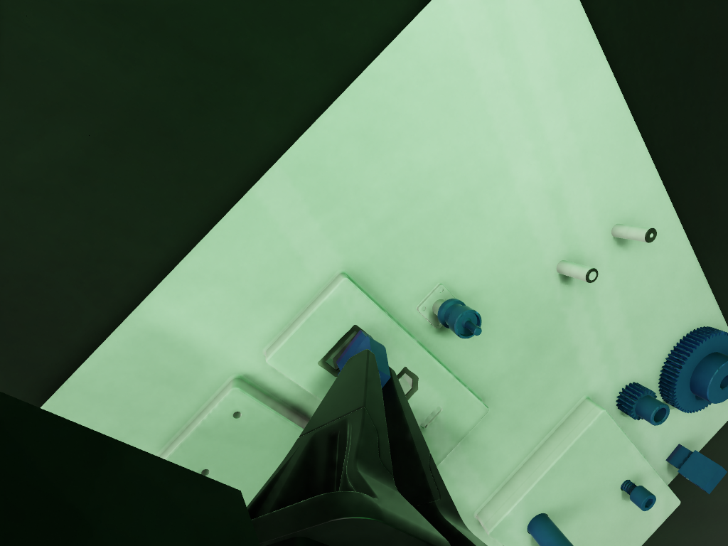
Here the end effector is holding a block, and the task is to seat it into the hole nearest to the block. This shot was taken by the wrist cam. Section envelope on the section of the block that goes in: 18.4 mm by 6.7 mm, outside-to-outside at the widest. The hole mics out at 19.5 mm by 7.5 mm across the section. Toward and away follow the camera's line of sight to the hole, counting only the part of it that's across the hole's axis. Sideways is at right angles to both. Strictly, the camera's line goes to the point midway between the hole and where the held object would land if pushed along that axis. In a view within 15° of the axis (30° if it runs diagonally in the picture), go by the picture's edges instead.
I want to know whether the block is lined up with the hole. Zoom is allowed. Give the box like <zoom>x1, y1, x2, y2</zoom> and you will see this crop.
<zoom>290, 310, 390, 410</zoom>
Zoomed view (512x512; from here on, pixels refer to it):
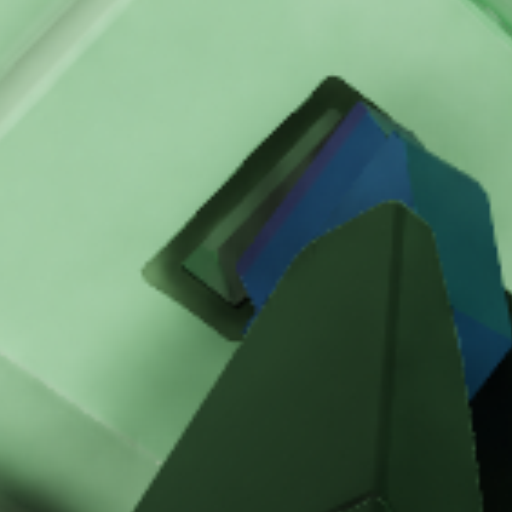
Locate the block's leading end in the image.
(324, 198)
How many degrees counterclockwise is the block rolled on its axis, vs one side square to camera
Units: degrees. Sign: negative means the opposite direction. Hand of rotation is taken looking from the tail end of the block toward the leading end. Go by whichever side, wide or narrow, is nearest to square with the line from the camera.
+24.6
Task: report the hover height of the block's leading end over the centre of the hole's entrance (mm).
2 mm
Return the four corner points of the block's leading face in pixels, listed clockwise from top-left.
(358, 98), (414, 131), (291, 296), (233, 266)
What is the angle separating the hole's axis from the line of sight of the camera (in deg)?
30.9°
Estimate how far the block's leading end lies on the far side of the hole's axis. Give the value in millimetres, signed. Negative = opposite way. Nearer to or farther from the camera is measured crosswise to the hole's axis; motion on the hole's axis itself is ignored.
0
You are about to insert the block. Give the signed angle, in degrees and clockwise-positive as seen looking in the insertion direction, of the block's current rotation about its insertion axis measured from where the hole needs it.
-8.0°
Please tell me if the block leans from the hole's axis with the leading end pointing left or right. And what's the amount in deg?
Left, 1.4°
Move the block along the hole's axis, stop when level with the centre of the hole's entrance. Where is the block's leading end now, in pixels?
(319, 189)
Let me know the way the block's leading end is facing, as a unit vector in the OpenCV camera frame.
[-0.33, -0.30, 0.90]
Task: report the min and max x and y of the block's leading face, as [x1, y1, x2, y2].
[233, 98, 414, 296]
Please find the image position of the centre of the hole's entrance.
(284, 209)
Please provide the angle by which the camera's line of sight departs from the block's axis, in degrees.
35.0°
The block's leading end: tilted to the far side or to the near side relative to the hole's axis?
Near side
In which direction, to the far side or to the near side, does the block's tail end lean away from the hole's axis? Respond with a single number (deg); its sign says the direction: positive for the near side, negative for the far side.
-3.7
